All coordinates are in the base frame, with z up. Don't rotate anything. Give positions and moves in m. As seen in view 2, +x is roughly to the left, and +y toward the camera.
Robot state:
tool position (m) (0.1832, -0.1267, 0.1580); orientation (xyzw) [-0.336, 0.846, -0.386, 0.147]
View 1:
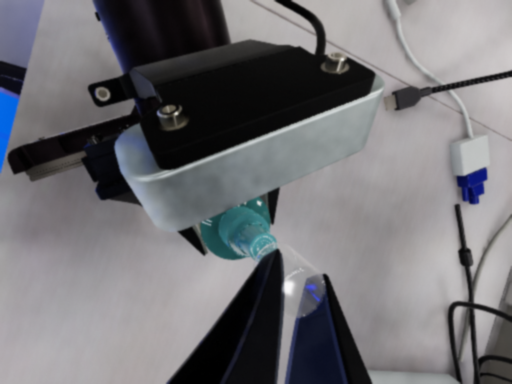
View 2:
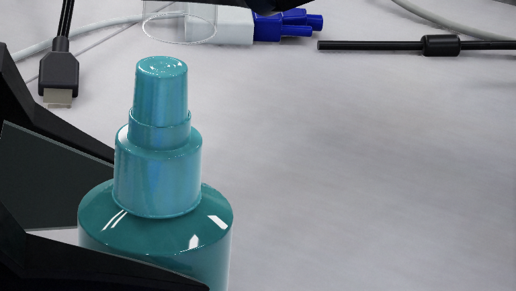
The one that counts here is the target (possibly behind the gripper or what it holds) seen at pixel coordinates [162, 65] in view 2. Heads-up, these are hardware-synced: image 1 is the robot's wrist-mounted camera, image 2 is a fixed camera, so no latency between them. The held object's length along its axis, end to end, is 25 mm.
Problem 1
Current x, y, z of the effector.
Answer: (0.1832, -0.1267, 0.1580)

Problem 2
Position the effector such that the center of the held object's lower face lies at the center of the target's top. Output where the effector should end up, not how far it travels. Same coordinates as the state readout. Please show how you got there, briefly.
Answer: Now at (0.1832, -0.1267, 0.1580)
Move by (0.0043, 0.0000, -0.0110)
x: 0.1832 + 0.0043 = 0.1875
y: -0.1267 + 0.0000 = -0.1267
z: 0.1580 - 0.0110 = 0.1470
Answer: (0.1875, -0.1267, 0.1470)
